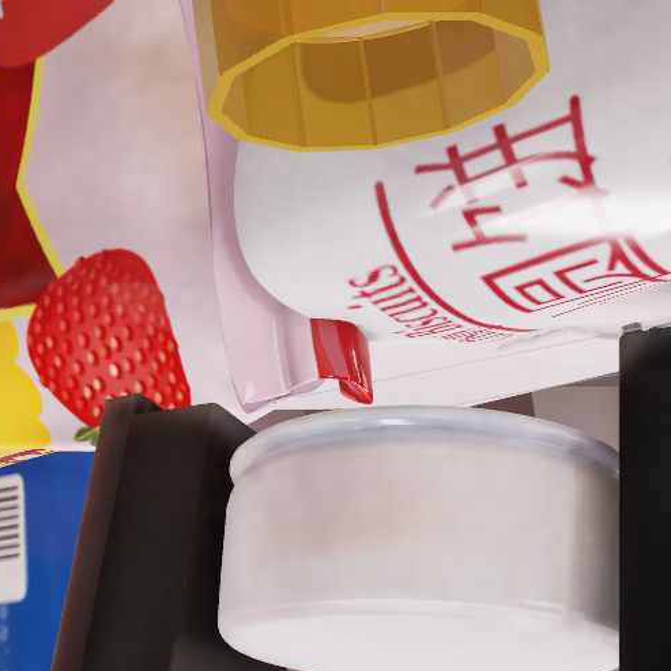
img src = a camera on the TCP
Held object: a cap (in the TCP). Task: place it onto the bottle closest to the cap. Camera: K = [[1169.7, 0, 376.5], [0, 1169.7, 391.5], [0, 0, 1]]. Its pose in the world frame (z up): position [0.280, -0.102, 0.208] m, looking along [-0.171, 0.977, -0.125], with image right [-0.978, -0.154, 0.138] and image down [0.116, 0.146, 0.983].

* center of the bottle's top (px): (379, 91)
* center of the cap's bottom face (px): (431, 478)
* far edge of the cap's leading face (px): (431, 533)
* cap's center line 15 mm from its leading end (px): (426, 632)
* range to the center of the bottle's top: 11.6 cm
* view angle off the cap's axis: 72 deg
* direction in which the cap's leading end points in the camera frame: [0.05, -0.92, 0.38]
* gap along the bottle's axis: 37.0 mm
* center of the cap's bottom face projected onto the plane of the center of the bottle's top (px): (378, 115)
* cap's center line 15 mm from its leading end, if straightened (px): (454, 633)
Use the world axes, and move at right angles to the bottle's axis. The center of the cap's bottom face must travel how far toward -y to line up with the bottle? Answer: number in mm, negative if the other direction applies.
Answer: +6.4
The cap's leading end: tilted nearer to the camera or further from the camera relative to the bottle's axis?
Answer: further
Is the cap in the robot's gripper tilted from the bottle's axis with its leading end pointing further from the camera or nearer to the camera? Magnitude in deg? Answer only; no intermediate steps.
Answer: further, 16 deg
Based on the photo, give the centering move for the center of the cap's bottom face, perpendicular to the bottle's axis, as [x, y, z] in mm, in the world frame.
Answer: [1.0, -6.4, 0.0]
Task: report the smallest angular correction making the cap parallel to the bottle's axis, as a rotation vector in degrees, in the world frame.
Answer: [-14, -13, 0]
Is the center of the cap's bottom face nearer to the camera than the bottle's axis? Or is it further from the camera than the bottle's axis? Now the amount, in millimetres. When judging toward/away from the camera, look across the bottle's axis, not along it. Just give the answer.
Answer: further, 6.4 mm
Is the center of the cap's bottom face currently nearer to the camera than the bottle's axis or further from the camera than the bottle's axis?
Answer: further
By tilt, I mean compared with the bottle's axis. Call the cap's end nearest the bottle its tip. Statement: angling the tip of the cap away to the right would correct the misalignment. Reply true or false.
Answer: false
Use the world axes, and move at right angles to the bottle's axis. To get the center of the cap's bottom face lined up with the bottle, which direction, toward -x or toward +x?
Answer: +x
